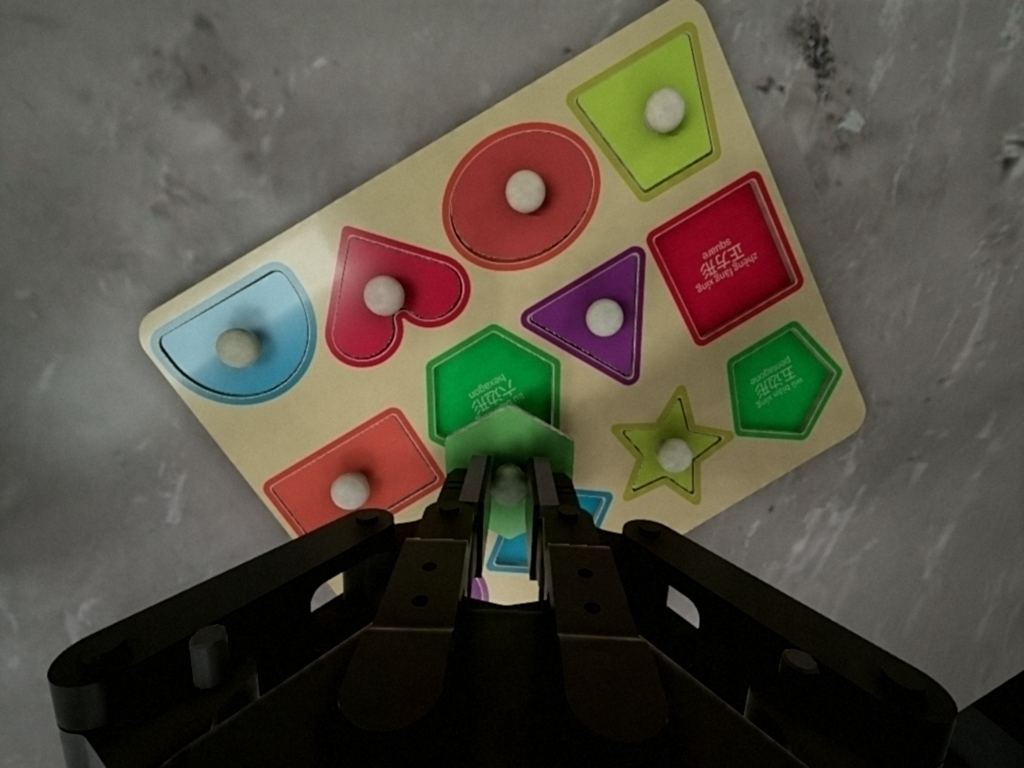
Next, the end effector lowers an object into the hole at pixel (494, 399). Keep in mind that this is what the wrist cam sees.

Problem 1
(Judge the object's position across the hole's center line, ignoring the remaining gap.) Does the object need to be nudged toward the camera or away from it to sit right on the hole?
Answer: Toward it
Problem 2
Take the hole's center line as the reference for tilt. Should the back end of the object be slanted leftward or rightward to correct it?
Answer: It should be slanted rightward.
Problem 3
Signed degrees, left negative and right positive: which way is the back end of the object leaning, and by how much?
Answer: -7.5°
